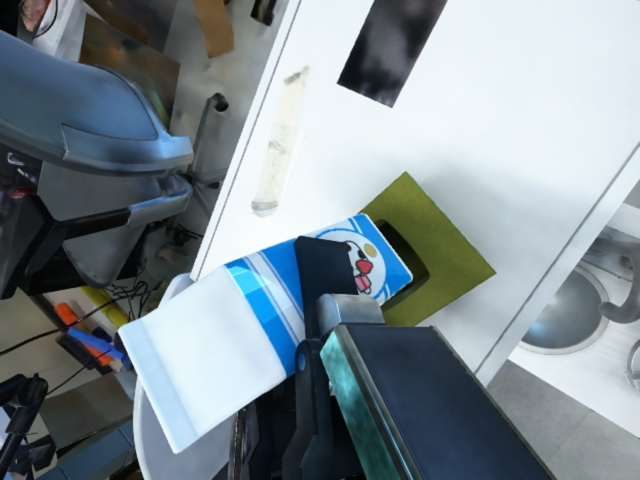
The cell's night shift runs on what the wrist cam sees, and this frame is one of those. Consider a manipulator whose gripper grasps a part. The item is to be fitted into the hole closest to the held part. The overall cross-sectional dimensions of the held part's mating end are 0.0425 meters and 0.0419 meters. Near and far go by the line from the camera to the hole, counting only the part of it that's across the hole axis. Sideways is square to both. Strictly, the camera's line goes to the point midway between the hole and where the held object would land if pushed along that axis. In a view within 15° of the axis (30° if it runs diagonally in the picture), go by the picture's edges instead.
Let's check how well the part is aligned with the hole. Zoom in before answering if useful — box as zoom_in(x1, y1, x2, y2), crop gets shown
zoom_in(90, 90, 480, 480)
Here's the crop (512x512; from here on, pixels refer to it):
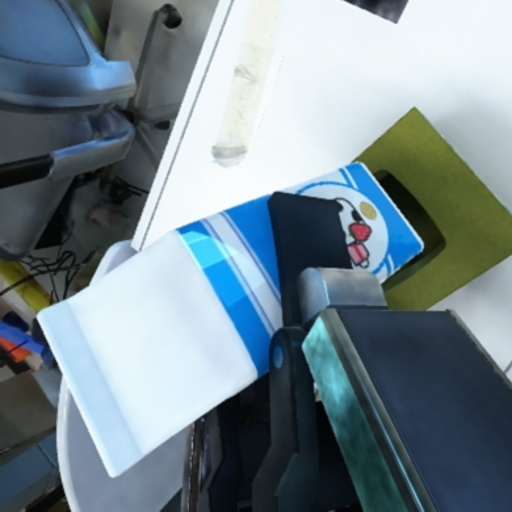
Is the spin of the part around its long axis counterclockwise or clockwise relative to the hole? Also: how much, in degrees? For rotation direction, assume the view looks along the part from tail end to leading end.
Clockwise, 1 degree
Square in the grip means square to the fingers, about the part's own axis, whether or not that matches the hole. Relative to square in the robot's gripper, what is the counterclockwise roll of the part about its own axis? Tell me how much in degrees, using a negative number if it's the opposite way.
-1
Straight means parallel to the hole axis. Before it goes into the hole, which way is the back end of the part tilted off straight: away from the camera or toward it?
The back end is tilted 25° away from the camera.
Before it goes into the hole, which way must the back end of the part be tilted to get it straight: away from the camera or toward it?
The back end must be tilted 25° toward the camera.
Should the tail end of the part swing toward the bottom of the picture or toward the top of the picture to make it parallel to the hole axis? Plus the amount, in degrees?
0 degrees
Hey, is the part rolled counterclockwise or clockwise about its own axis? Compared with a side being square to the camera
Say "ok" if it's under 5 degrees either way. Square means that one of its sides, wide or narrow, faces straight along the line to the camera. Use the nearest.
Counterclockwise
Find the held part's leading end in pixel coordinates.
(364, 225)
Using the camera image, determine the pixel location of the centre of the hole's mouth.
(378, 233)
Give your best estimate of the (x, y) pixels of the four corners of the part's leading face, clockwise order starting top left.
(361, 158), (429, 245), (366, 286), (312, 210)
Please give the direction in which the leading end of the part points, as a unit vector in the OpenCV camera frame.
[0.69, -0.29, 0.66]
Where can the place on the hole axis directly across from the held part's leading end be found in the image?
(370, 238)
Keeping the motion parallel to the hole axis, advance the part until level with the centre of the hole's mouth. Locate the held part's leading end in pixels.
(371, 221)
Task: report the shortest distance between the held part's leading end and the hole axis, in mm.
5.6 mm
